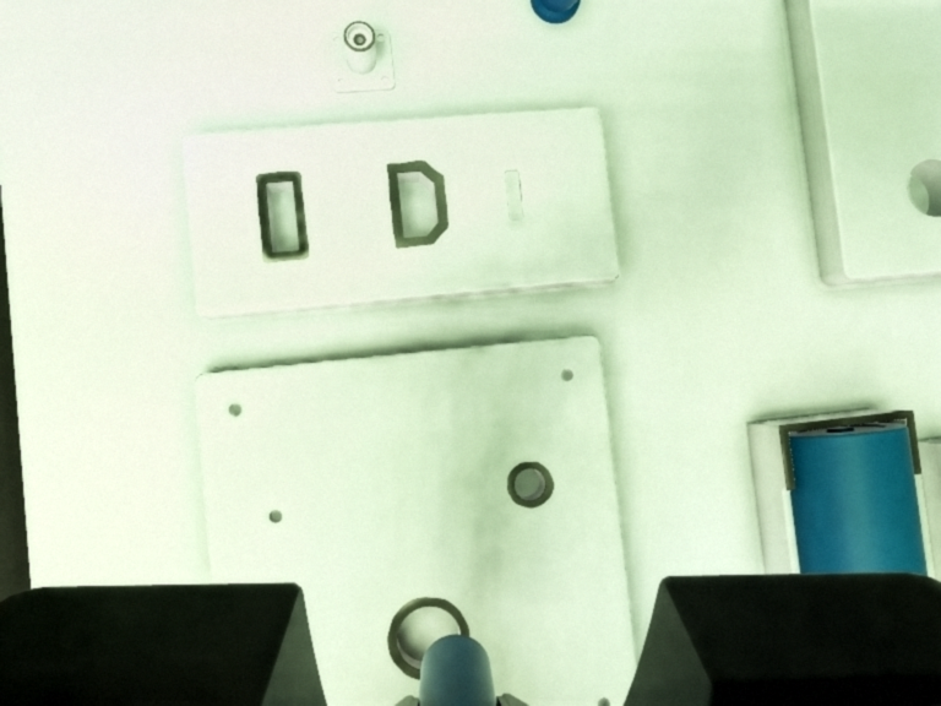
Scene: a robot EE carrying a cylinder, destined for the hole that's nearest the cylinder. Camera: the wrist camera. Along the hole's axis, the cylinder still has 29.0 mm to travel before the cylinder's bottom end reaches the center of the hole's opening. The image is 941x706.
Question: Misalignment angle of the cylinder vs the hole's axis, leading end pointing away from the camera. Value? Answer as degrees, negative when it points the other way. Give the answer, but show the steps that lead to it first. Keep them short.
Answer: If it were straight, the cylinder would be seen about 19° from end-on
It's seen about 20° from end-on
Its rear end leans 20 - 19 = 1° further from the camera, so its leading end points nearer to the camera
So: -1
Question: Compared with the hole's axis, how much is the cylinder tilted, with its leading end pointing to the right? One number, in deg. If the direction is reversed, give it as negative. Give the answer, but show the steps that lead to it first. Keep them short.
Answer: Leading end at (455, 668)
10 mm back along its center line: (456, 685)
If it were straight, that would be at (459, 684)
The difference has a component of 3.3 px to the left
At about 4.62 px/mm, that's 3.3 / 4.62 = 0.7 mm
Its rear end leans asin(0.7 / 10) = 4° that way, so its leading end points to the right
So: +4
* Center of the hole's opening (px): (429, 639)
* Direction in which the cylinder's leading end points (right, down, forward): [-0.03, 0.04, 1.00]
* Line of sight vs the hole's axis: 17°
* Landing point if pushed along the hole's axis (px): (446, 631)
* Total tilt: 4°
